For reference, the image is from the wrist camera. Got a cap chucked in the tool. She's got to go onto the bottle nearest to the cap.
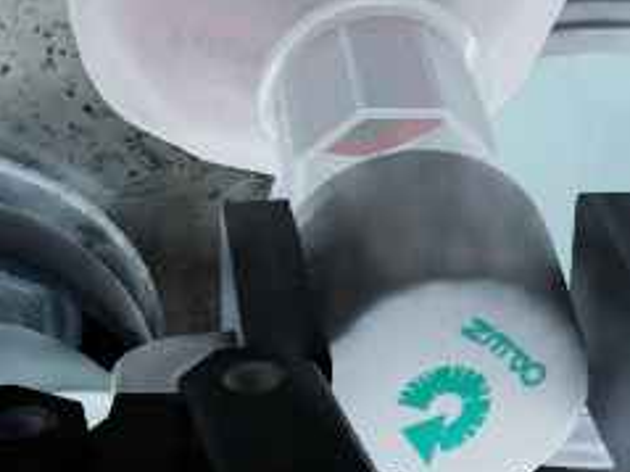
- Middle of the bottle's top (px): (393, 192)
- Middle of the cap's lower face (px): (410, 272)
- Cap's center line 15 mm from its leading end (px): (431, 348)
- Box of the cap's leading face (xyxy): [270, 148, 551, 386]
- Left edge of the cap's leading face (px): (271, 305)
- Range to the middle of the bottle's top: 20.2 cm
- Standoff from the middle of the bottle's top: 20.4 mm
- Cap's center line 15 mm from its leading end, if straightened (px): (431, 363)
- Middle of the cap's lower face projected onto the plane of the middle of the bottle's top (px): (385, 167)
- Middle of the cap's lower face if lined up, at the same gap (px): (419, 299)
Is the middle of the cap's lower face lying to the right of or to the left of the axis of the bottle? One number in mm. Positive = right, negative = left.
-0.3
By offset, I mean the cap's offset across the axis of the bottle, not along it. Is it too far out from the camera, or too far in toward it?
Too far in toward the camera, 4.4 mm.
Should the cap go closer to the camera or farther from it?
Farther
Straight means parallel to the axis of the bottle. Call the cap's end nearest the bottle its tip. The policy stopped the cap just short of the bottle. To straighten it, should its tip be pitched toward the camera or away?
Its tip should be pitched toward the camera.
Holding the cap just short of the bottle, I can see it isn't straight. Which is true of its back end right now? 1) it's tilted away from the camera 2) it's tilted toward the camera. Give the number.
2
